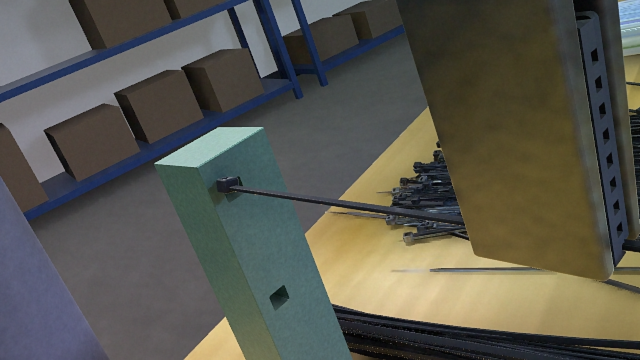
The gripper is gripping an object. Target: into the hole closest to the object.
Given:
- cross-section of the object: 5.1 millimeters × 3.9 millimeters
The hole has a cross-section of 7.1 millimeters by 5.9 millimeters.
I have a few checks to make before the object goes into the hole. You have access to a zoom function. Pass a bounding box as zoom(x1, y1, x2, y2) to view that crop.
zoom(180, 130, 290, 240)
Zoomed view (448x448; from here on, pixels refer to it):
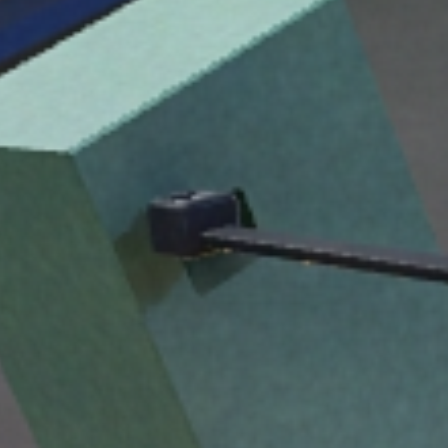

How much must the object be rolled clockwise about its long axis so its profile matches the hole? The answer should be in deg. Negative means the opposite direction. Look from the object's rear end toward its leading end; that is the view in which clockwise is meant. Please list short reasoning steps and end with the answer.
Across its leading end, its midline runs from [170, 194] to [177, 246]
Matched to the hole, that would run from [164, 197] to [184, 243]
So it's rolled about 17° clockwise
Final answer: -17

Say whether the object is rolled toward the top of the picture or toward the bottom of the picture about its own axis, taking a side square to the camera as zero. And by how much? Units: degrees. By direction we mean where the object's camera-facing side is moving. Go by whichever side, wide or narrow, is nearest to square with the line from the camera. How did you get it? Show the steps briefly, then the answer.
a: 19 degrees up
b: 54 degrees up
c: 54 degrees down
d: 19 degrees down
Across its leading end, its midline runs from [170, 194] to [177, 246]
Square to the camera, that would run from [177, 194] to [170, 246]
So it's rolled about 19° toward the bottom of the picture
Final answer: d

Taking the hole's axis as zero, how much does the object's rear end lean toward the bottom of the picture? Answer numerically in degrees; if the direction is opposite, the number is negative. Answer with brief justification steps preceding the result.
Leading end at [174, 220]
20 mm back along its center line: [338, 243]
If it were straight, that would be at [341, 239]
The difference has a component of 3.9 px toward the bottom of the picture
At about 14.87 px/mm, that's 3.9 / 14.87 = 0.3 mm
Its rear end leans asin(0.3 / 20) = 1° that way, so its leading end points toward the top of the picture
Final answer: +1

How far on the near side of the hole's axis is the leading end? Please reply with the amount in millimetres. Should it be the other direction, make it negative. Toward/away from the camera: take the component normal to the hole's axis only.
+4.5
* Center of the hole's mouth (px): [219, 241]
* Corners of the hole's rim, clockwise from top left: [168, 230], [240, 184], [268, 252], [198, 299]
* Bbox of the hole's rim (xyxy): [168, 184, 268, 299]
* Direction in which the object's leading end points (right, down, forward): [-0.67, -0.07, 0.74]

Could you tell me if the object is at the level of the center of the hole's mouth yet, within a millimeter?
Yes
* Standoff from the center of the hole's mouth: 0.5 mm
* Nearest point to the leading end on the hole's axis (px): [222, 242]
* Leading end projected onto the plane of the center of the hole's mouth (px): [170, 220]
